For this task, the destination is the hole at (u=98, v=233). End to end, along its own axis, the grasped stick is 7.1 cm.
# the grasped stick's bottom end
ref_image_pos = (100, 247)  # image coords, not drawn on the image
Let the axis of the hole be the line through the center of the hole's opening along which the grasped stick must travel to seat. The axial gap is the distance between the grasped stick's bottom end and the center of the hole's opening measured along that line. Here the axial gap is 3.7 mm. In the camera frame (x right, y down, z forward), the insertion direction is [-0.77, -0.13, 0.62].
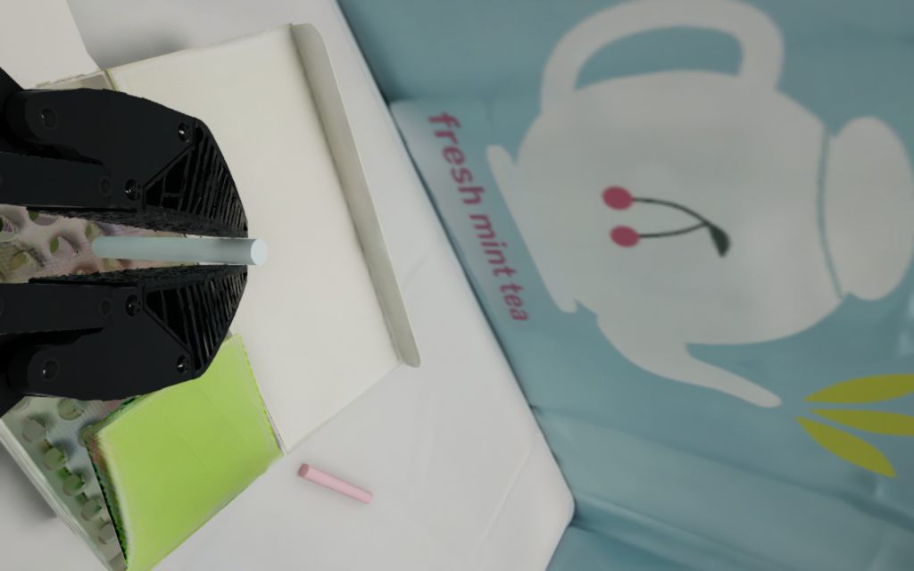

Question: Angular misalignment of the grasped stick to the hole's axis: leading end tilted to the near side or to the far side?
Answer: Near side

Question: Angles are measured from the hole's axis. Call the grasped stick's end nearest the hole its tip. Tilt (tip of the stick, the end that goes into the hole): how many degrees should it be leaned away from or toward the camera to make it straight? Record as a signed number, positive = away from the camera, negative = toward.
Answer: 18.0°

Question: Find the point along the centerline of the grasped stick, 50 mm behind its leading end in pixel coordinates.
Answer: (209, 250)

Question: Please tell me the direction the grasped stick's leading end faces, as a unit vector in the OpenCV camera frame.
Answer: [-0.94, -0.05, 0.34]

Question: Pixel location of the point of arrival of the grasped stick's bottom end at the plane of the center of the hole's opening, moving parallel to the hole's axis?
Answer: (96, 246)

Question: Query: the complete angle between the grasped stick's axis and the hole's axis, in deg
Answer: 19.4°
